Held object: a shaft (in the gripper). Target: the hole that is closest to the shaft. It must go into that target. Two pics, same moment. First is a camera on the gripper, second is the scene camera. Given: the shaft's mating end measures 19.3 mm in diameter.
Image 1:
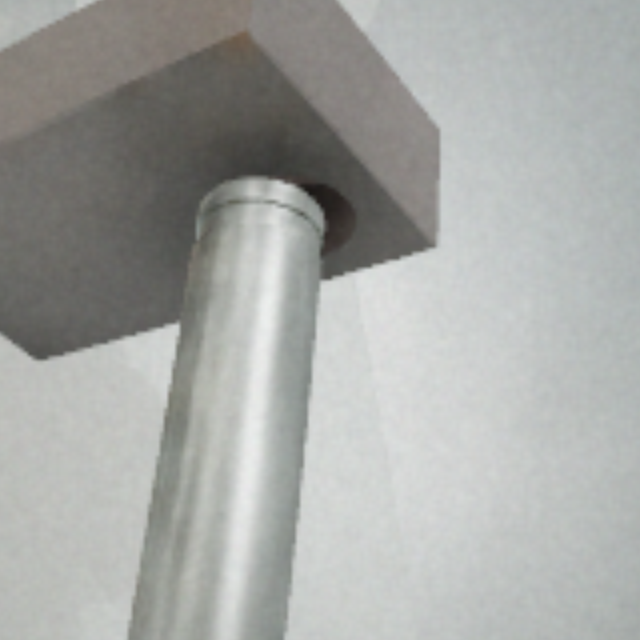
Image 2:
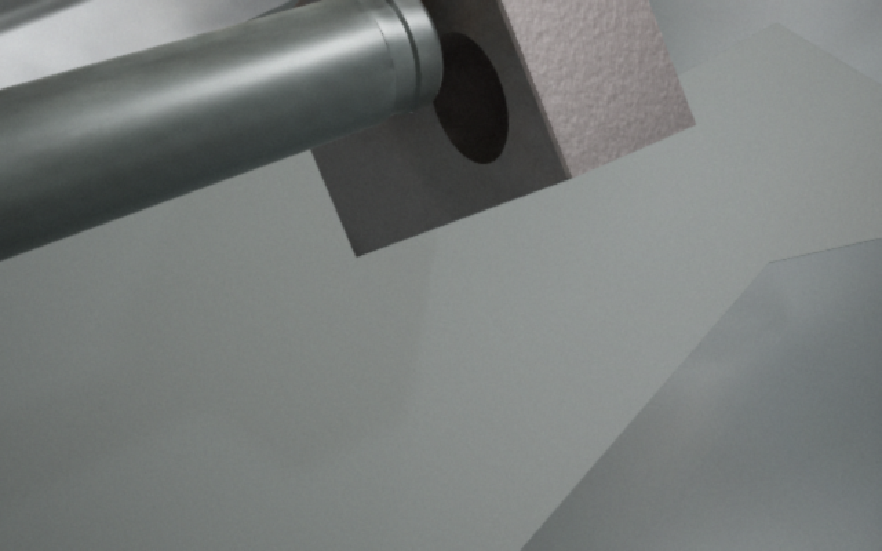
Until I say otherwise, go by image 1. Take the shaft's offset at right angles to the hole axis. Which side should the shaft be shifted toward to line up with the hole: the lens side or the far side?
the far side
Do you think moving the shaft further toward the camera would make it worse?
Yes
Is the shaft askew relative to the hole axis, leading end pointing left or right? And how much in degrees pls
Left, 1°
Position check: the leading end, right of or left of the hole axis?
Left
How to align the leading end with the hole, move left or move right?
Right
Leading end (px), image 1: [262, 214]
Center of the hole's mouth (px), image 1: [290, 218]
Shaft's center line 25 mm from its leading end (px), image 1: [245, 355]
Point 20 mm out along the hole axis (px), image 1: [277, 321]
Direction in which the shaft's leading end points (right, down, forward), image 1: [0.15, -0.78, 0.61]
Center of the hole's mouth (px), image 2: [466, 99]
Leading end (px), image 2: [409, 45]
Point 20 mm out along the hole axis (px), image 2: [359, 137]
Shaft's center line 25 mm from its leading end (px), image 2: [262, 92]
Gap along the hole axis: 0.0074 m
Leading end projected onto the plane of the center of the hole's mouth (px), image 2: [448, 33]
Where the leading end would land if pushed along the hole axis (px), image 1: [267, 177]
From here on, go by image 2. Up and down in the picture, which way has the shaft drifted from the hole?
Up
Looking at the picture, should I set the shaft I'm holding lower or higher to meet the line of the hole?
lower
